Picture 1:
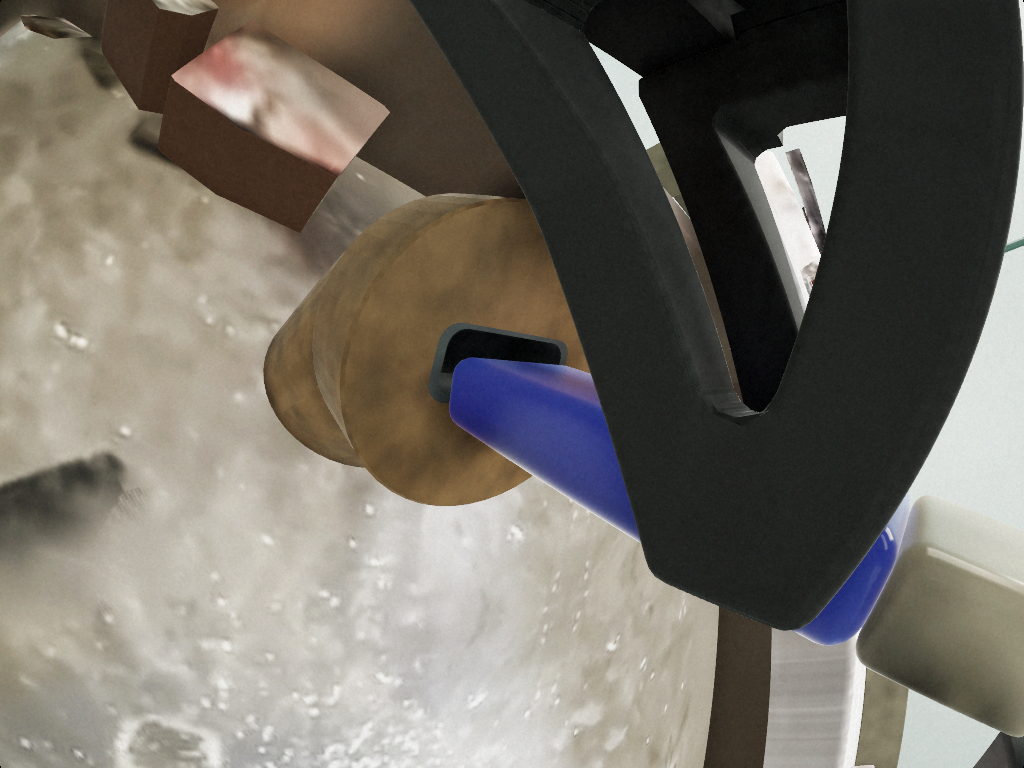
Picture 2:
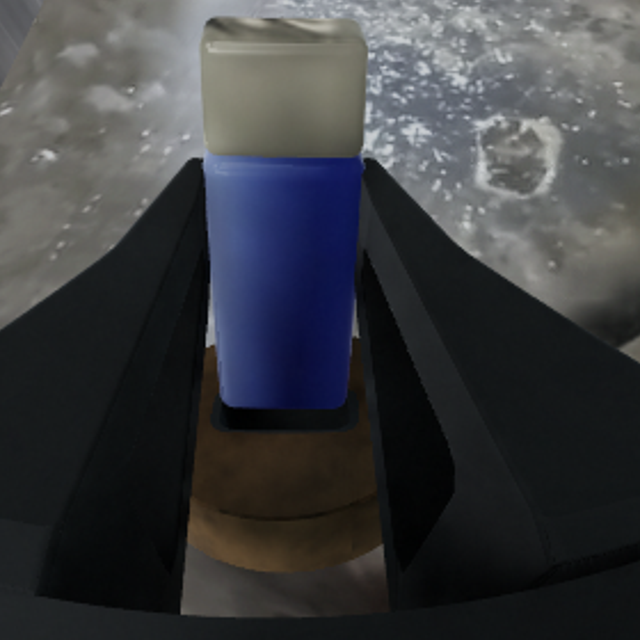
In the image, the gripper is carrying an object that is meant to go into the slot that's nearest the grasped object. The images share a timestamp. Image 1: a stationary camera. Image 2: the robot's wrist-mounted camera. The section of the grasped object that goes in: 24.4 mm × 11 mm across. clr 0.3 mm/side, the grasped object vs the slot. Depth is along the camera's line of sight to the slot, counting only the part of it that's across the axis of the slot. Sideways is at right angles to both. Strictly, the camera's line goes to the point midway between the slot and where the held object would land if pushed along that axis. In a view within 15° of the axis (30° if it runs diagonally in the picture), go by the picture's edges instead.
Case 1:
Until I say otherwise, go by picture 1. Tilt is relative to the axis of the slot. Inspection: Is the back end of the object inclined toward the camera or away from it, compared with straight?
The back end is inclined 8° toward the camera.
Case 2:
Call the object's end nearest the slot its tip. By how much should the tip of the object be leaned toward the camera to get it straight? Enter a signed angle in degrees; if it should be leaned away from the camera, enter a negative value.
8°
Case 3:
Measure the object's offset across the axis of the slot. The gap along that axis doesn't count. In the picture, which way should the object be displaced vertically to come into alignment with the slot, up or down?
Up
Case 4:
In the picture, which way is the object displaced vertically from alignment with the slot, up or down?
Down
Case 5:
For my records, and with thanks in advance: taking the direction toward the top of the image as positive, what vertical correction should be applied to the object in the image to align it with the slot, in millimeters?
+3 mm
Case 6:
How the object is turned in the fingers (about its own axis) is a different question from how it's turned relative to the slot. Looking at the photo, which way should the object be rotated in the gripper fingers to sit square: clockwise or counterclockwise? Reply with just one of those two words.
counterclockwise
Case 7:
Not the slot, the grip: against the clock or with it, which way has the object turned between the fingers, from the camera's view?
with
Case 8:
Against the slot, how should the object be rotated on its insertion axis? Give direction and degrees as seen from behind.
Clockwise 3°
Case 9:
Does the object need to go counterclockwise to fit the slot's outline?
No
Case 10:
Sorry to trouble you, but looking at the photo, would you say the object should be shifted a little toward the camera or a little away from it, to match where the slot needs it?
toward
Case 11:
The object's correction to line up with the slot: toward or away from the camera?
Toward
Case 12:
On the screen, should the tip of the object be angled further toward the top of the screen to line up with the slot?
Yes
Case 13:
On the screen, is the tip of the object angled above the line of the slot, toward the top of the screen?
No
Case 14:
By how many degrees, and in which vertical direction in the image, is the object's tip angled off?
6° down
